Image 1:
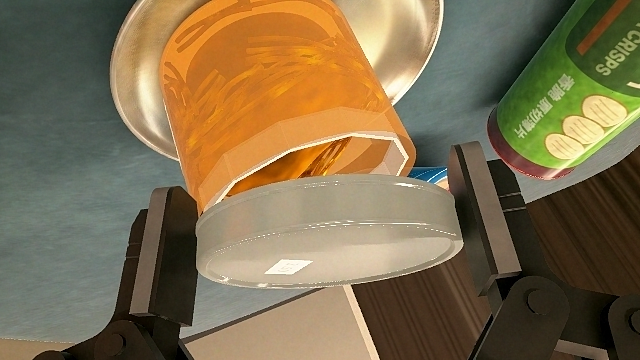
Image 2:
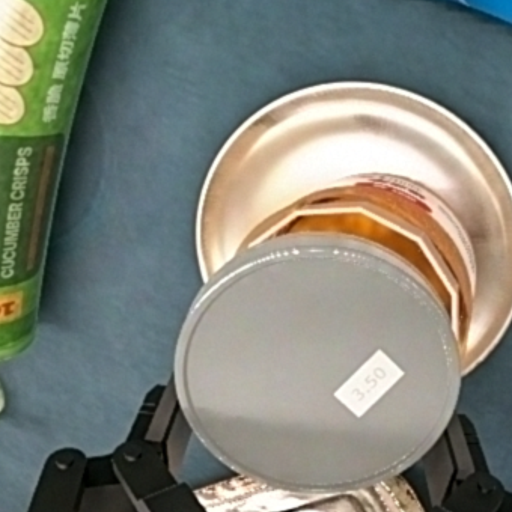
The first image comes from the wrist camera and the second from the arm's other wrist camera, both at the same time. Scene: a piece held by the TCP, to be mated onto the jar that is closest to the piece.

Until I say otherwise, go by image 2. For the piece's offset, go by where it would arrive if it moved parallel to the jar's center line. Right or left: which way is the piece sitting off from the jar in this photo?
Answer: left

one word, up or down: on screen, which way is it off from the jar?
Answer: down

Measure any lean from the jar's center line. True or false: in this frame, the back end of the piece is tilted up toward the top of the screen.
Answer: False

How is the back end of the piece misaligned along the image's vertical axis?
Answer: Tilted down

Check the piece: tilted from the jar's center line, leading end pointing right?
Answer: no

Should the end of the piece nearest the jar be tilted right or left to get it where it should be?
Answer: right
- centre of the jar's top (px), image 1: (311, 197)
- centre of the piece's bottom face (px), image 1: (327, 226)
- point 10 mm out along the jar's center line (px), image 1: (320, 221)
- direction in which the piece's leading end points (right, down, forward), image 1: [-0.08, -0.91, 0.40]
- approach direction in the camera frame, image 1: [-0.34, -0.85, 0.41]
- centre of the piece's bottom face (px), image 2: (317, 365)
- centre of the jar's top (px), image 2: (339, 324)
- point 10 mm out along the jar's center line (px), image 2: (331, 336)
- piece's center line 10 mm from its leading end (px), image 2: (317, 381)
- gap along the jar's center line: 15.2 mm
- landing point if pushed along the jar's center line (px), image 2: (330, 345)
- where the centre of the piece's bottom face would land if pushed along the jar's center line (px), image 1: (312, 187)

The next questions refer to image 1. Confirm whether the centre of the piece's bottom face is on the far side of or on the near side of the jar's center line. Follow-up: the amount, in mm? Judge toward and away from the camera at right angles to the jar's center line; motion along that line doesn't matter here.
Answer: near side, 8.2 mm

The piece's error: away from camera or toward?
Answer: Toward the camera.
